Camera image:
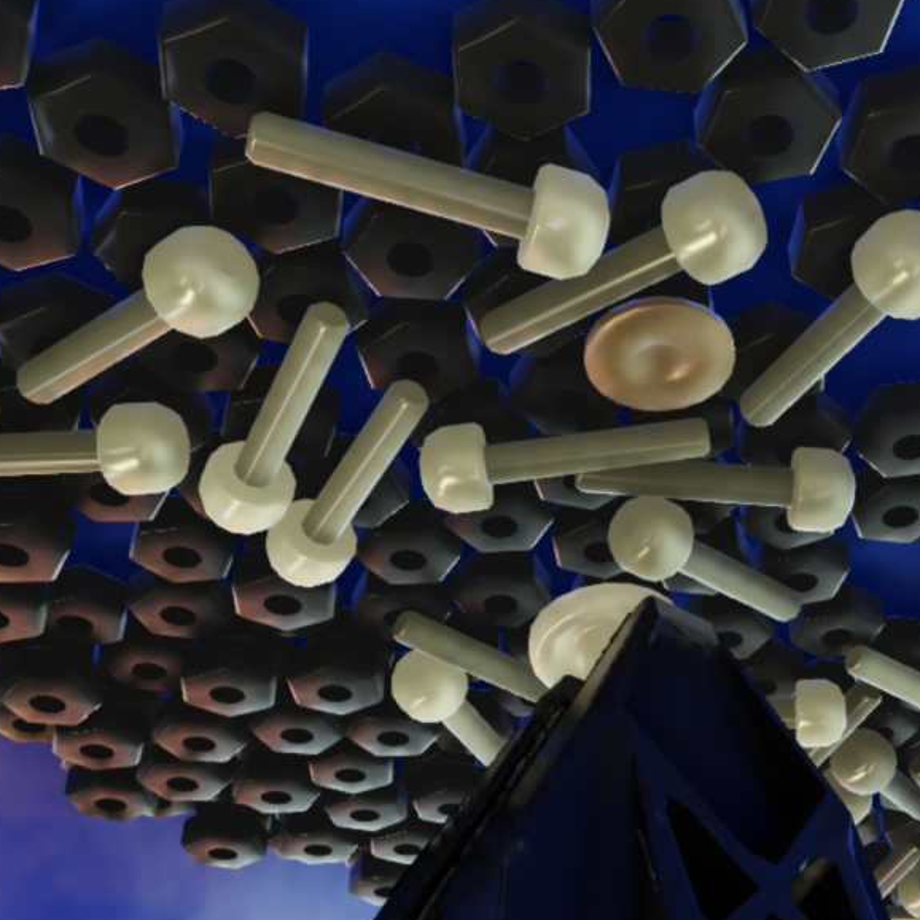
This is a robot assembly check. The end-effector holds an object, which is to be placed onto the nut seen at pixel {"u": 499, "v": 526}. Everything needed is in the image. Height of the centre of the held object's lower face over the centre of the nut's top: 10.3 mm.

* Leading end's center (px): (607, 635)
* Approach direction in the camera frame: [-0.06, -0.82, 0.56]
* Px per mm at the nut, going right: 13.0
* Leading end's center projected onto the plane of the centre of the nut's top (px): (604, 524)
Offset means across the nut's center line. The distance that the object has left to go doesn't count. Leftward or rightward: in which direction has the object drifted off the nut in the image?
Rightward
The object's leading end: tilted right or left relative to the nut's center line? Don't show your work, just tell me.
Left
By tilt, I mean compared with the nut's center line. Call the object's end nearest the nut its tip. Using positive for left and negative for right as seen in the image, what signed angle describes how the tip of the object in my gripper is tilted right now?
4°
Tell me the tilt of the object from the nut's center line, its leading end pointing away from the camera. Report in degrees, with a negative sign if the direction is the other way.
8
